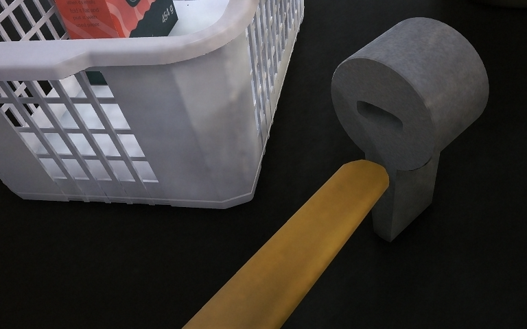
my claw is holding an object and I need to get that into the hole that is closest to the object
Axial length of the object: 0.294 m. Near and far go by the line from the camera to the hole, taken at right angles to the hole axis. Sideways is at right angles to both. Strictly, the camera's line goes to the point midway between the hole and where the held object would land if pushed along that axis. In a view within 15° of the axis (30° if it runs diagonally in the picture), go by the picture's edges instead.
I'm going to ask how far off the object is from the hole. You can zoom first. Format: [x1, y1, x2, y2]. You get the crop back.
[190, 30, 480, 320]
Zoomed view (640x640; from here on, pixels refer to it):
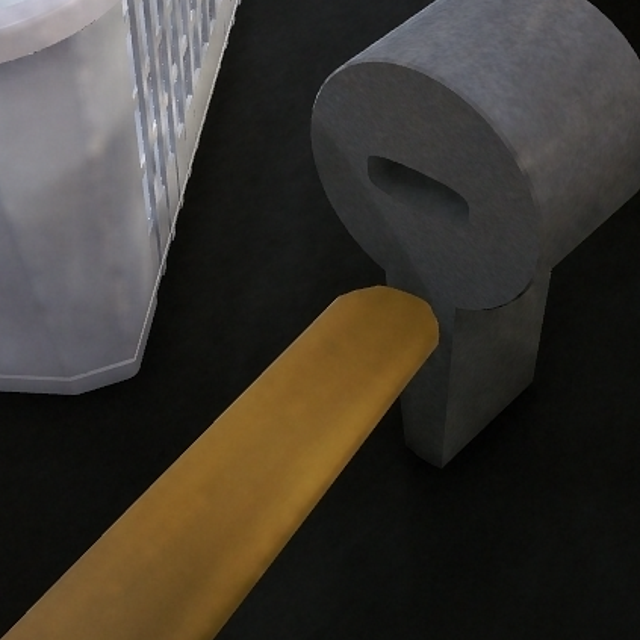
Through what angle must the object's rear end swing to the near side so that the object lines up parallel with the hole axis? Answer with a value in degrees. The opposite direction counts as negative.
-15.2
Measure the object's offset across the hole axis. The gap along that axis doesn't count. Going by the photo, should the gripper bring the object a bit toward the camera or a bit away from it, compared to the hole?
A bit toward the camera, 6.9 mm.
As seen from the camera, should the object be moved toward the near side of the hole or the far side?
near
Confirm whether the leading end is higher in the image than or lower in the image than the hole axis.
lower
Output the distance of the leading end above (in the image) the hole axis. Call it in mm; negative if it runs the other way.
-13.8
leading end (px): [400, 304]
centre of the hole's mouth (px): [416, 191]
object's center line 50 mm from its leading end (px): [254, 477]
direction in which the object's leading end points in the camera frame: [0.58, -0.52, 0.63]
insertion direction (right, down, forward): [0.74, -0.55, 0.40]
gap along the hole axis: 13.4 mm
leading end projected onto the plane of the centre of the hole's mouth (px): [448, 263]
